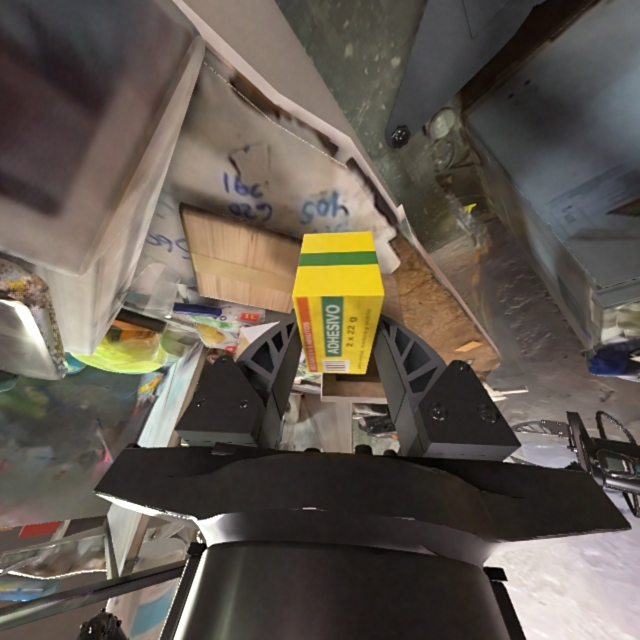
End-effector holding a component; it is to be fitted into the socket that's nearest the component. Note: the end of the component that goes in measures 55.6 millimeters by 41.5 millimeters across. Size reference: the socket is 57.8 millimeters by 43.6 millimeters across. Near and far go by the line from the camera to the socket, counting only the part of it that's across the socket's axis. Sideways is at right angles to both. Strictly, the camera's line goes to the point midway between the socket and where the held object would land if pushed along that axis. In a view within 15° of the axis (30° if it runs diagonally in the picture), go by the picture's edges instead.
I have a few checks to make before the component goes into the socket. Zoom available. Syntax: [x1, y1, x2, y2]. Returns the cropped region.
[220, 230, 450, 460]
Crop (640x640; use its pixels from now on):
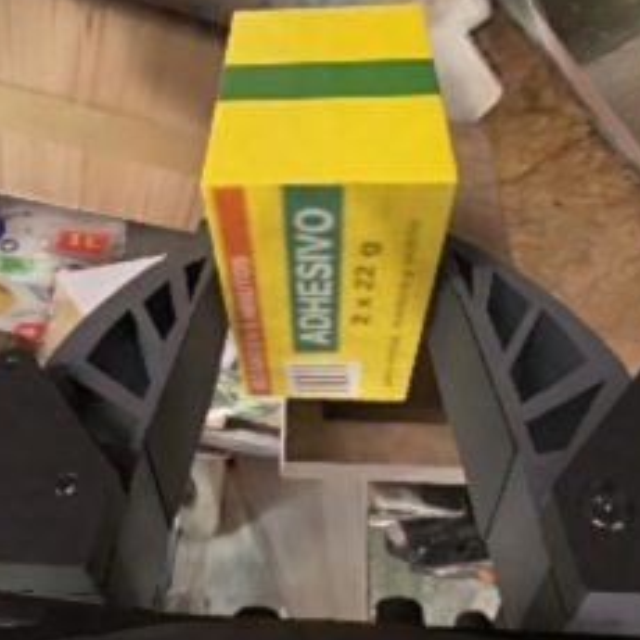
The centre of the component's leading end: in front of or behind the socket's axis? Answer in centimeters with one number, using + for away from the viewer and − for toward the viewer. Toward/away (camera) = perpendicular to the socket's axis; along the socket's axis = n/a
-0.98
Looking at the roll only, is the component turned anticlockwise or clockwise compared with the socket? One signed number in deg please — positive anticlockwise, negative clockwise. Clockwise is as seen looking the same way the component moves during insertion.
-1
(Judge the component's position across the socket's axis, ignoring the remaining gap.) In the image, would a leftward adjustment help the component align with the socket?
No
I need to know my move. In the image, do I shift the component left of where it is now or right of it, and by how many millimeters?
Right of it, 20.4 mm
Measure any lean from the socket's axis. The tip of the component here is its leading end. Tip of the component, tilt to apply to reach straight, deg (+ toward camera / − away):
-6°
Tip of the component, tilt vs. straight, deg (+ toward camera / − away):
6°
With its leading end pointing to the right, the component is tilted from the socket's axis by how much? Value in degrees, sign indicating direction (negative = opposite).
9
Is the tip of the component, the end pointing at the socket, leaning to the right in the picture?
Yes
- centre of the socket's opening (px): (390, 331)
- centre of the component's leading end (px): (324, 311)
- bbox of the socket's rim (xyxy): [320, 249, 471, 426]
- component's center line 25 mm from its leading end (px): (323, 256)
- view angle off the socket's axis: 26°
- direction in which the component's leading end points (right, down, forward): [0.07, 0.64, 0.76]
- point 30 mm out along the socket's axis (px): (412, 287)
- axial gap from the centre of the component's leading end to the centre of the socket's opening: 1.67 cm
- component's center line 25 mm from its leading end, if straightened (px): (335, 269)
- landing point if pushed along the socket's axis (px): (319, 333)
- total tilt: 11°
